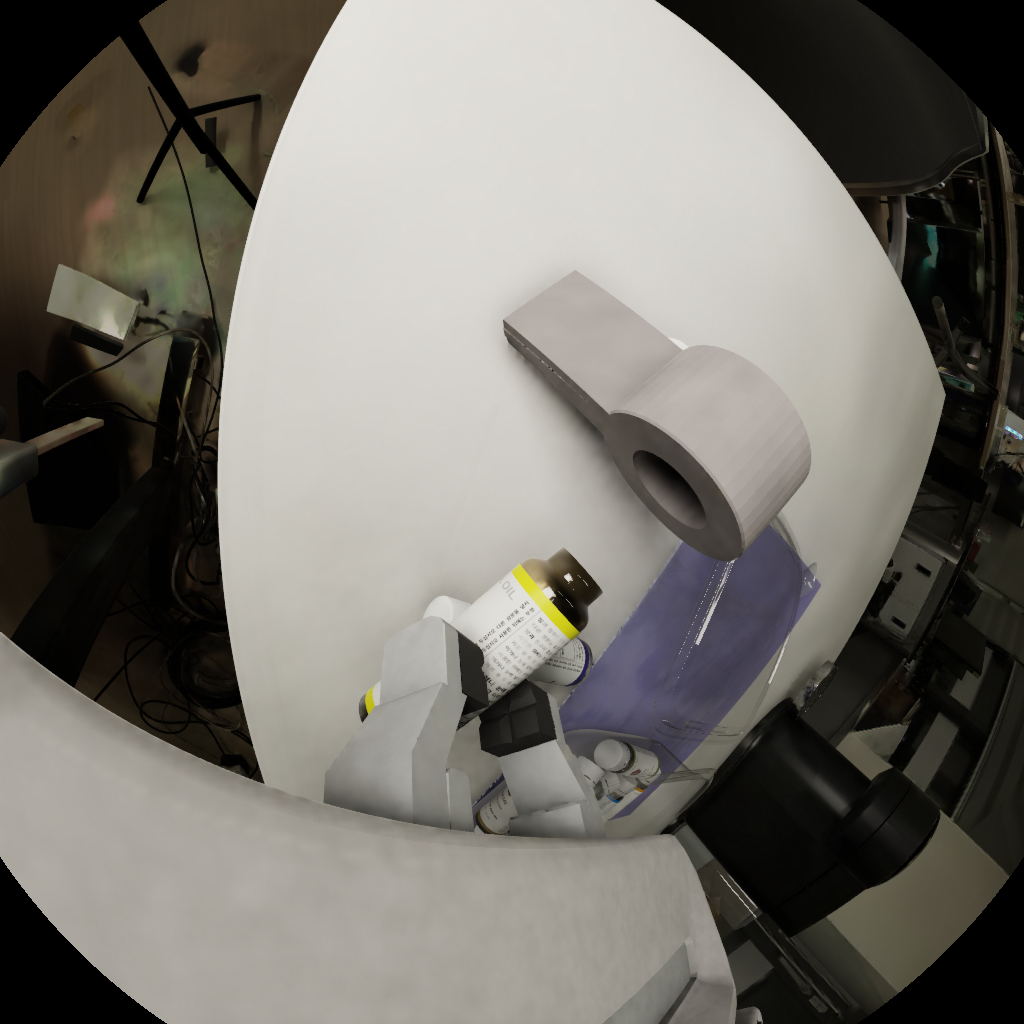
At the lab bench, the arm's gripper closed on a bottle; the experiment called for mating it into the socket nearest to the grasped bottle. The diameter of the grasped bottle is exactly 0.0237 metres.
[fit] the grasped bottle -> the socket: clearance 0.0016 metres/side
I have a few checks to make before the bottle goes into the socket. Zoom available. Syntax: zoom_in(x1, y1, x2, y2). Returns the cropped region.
zoom_in(410, 410, 720, 720)
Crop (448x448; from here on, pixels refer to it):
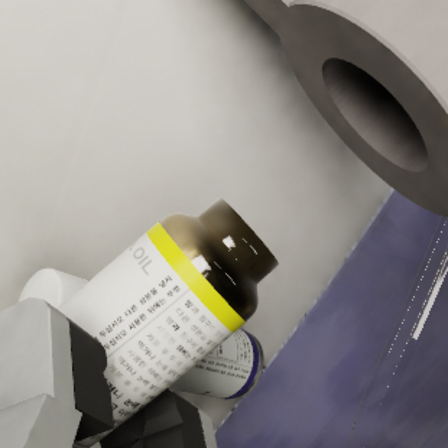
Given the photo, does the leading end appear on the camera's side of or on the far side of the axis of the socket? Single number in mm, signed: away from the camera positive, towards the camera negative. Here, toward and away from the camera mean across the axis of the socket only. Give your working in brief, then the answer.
Leading end at (249, 230), socket at (373, 116)
Gap along the axis ≈ 30.8 mm
Pushed straight in, it lands at (370, 118)
Its miss has a component of 3.5 px away from the camera
Scale that way ≈ 1.86 px/mm
Offset = 3.5 / 1.86 = 1.9 mm
Answer: 1.9
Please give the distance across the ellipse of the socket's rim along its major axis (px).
147
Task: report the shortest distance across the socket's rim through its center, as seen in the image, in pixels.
51
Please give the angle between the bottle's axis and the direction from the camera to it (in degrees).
86
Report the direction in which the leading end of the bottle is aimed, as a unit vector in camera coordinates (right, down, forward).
[0.76, -0.65, 0.03]
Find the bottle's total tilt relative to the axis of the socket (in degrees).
1
